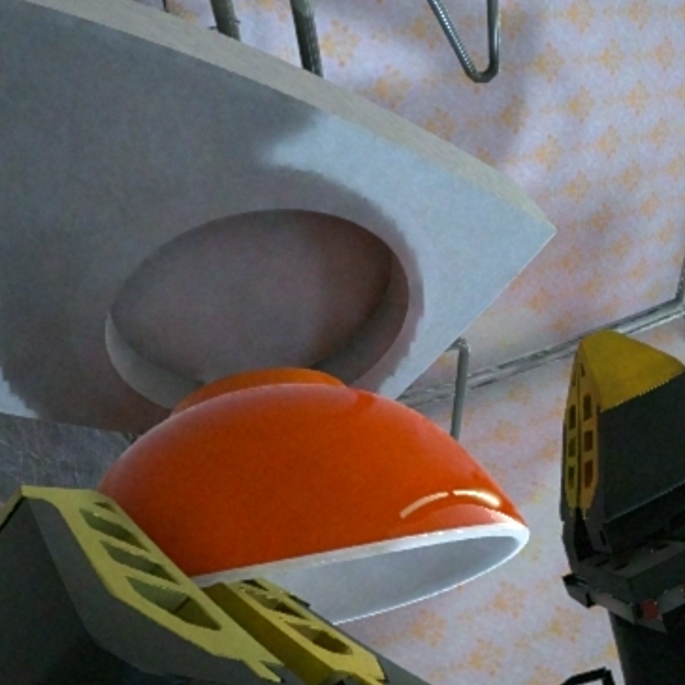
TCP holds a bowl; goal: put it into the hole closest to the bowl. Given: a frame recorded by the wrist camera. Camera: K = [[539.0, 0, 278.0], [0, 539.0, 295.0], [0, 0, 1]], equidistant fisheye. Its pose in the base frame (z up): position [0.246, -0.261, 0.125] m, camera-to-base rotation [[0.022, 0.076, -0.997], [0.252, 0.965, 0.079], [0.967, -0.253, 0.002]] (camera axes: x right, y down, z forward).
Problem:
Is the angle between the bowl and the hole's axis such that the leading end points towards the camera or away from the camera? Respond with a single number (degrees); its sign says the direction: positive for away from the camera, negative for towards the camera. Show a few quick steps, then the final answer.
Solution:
If it were straight, the bowl would be seen about 59° from end-on
It's seen about 62° from end-on
Its rear end leans 62 - 59 = 3° away from the camera, so its leading end points towards the camera
=> -3
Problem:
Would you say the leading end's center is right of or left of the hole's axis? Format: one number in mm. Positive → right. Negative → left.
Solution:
-5.2
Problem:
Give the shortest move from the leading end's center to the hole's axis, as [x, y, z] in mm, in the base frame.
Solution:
[13.9, -15.3, 6.9]
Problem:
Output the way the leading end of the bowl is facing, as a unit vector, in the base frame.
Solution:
[-0.70, -0.71, 0.02]
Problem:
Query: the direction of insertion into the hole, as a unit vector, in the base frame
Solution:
[-0.74, -0.67, 0.00]
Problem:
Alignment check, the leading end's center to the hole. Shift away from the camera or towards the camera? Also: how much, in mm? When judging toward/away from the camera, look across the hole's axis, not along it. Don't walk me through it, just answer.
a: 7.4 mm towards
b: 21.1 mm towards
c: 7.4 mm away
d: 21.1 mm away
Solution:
b
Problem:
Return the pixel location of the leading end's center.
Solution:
(260, 417)
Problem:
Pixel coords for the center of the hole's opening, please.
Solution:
(262, 335)
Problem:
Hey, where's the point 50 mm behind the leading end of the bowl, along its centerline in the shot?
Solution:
(292, 586)
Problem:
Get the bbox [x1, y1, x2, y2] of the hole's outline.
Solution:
[105, 210, 408, 419]
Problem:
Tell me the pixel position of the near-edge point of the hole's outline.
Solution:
(240, 213)
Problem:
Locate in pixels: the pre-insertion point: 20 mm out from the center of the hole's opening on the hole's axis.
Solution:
(275, 395)
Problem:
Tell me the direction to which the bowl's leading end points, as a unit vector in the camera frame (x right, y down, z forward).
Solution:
[-0.17, -0.74, 0.65]
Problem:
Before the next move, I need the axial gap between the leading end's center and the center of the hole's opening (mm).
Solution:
12.9 mm
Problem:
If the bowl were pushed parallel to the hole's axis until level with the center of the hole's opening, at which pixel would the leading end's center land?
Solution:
(253, 382)
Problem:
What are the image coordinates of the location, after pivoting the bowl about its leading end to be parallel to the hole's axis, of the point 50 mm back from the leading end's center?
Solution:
(295, 583)
